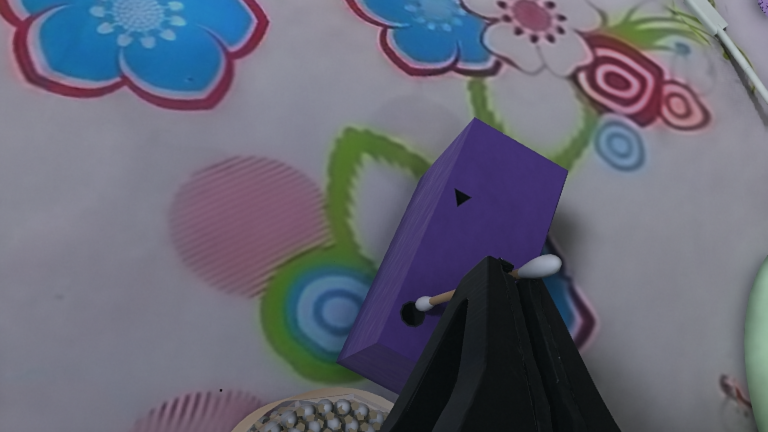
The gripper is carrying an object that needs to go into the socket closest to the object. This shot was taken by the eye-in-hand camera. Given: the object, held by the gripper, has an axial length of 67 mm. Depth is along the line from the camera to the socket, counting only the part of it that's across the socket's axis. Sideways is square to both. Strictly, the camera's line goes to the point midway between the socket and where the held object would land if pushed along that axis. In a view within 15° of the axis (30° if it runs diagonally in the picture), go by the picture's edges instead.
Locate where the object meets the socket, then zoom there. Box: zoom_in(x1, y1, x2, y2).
zoom_in(390, 260, 490, 360)
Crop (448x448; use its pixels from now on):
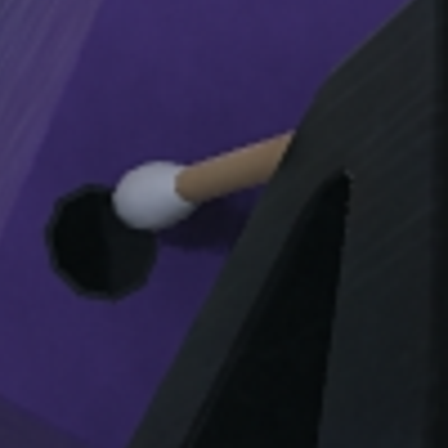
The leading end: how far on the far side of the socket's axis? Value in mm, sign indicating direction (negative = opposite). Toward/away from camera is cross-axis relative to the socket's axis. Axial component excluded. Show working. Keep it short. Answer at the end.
Leading end at (131, 203), socket at (101, 242)
Gap along the axis ≈ 2.3 mm
Pushed straight in, it lands at (118, 210)
Its miss has a component of 30.1 px farther from the camera
Scale that way ≈ 14.46 px/mm
Offset = 30.1 / 14.46 = 2.1 mm
=> 2.1
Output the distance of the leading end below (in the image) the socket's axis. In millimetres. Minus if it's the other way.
-1.2
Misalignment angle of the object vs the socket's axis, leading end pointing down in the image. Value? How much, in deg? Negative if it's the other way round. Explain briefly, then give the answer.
Leading end at (131, 203)
20 mm back along its center line: (263, 163)
If it were straight, that would be at (252, 135)
The difference has a component of 29.5 px down in the image
At about 17.94 px/mm, that's 29.5 / 17.94 = 1.6 mm
Its tail end leans asin(1.6 / 20) = 5° that way, so its leading end points up in the image
=> -5
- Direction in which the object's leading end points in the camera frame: [-0.32, 0.25, 0.91]
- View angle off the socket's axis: 22 deg
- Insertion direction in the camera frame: [-0.29, 0.33, 0.90]
